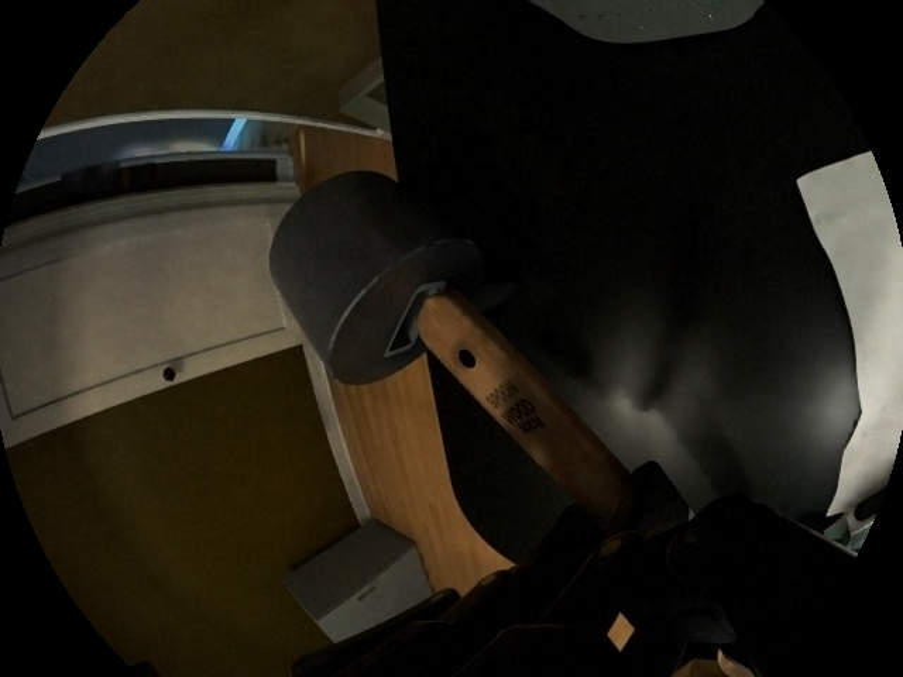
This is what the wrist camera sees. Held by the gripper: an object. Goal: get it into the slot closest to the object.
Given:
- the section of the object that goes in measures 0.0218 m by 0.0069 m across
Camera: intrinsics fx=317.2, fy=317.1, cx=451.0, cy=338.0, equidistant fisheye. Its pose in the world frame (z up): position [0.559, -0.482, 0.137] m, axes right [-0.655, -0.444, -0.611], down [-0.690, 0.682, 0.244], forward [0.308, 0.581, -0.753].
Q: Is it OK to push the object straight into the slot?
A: No. Swing the object's tail end 5.8° towards the camera, pivoting on its leading end. Twist it 11.5° clockwise, as seen from its tail end. Move the object 6.6 mm left and 4.1 mm away from the camera. Then guide it straight in.
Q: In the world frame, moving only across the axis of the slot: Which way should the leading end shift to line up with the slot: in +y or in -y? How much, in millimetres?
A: +y, 7.7 mm
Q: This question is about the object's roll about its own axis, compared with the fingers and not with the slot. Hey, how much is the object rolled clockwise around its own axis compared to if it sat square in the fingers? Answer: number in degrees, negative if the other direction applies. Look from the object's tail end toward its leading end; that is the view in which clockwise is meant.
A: -13.2
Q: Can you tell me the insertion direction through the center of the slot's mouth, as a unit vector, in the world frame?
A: [1.00, 0.00, 0.00]
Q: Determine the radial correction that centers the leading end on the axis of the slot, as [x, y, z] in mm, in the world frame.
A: [0.0, 7.7, 0.9]
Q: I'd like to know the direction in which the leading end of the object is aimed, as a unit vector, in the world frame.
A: [0.99, -0.07, 0.07]
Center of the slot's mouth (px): [413, 321]
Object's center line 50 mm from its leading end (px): [541, 426]
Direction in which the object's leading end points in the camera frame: [-0.66, -0.72, 0.21]
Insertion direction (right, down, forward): [-0.66, -0.69, 0.31]
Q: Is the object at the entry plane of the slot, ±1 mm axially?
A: Yes
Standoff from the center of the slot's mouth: 0.7 mm
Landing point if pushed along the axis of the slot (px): [425, 302]
